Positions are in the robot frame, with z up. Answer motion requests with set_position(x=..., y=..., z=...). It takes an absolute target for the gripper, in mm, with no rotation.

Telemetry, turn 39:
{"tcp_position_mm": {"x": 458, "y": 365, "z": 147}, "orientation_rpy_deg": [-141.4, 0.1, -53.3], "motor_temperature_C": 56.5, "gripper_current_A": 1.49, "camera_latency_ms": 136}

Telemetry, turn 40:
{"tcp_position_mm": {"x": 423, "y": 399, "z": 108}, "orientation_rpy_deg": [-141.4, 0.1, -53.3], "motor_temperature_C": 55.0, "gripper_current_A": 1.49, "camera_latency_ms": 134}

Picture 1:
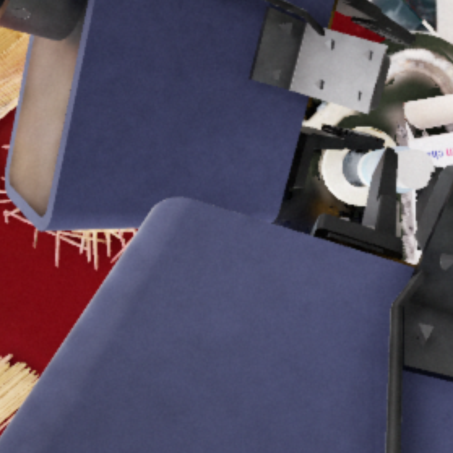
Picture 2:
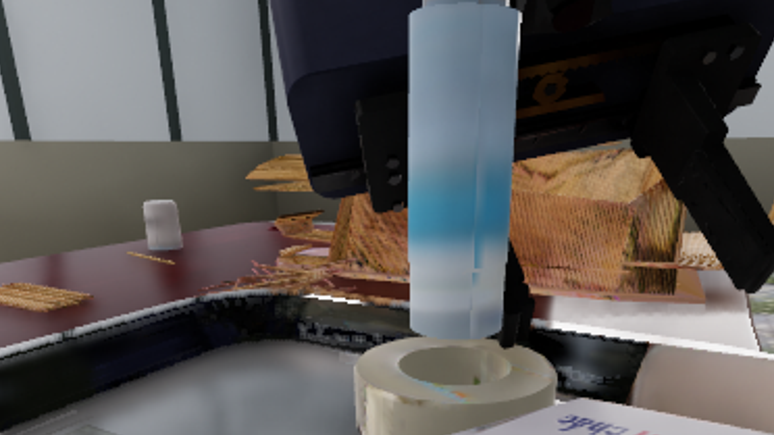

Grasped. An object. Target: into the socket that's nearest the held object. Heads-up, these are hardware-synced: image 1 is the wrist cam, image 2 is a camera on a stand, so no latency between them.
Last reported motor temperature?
55.0 C

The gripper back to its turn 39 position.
set_position(x=458, y=365, z=147)

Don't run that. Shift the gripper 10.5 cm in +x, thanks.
set_position(x=528, y=399, z=108)
